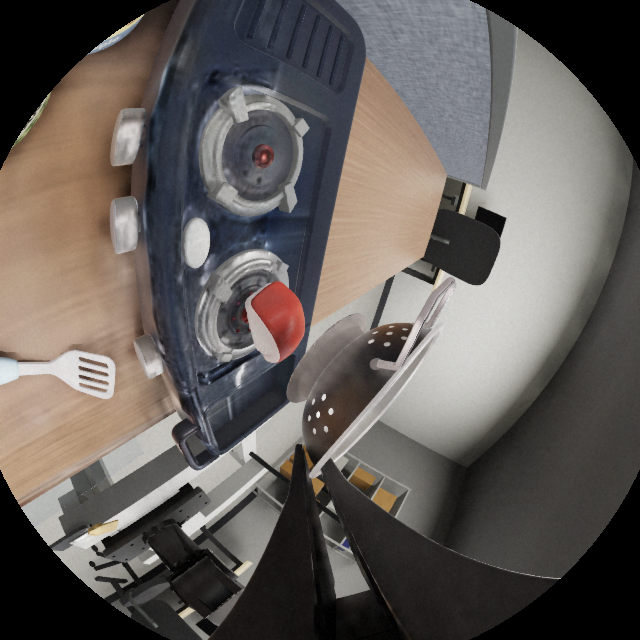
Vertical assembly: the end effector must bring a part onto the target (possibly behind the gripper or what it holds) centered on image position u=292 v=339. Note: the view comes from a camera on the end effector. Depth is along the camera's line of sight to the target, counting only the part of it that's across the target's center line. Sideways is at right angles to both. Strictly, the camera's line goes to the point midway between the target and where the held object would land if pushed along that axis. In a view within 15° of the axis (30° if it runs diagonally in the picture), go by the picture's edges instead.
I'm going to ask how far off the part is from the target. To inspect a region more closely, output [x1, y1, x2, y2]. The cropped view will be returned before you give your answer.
[210, 270, 410, 470]
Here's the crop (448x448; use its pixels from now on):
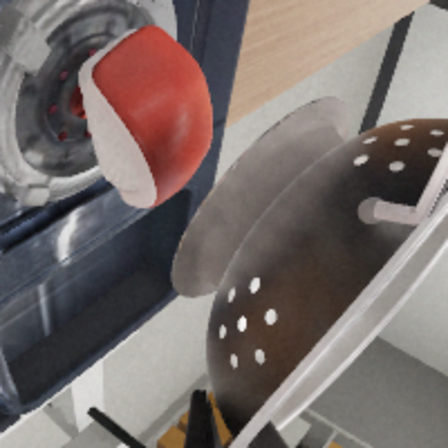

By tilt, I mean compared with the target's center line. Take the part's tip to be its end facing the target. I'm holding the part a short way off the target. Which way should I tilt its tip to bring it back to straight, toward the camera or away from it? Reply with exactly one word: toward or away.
toward

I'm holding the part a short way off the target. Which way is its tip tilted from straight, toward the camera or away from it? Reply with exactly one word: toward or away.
away

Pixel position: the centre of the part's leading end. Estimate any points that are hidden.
[266, 201]

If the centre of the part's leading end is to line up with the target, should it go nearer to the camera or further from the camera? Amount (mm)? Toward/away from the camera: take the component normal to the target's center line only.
Further, 8 mm

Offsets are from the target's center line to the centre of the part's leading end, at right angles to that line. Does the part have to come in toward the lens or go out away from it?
out

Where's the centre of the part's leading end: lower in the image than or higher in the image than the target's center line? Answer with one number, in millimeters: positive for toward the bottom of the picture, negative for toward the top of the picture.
-1

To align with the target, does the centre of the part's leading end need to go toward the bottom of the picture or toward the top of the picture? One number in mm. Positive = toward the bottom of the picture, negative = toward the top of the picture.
+1

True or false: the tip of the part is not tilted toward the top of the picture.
False

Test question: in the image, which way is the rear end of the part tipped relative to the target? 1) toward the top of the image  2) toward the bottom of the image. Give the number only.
2

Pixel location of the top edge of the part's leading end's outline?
[345, 105]

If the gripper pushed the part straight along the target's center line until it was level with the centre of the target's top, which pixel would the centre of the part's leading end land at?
[174, 145]

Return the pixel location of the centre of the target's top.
[184, 156]

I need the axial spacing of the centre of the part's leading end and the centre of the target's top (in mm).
30 mm

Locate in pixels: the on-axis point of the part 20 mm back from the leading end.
[328, 255]

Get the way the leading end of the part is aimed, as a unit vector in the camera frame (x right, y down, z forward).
[-0.70, -0.55, 0.46]
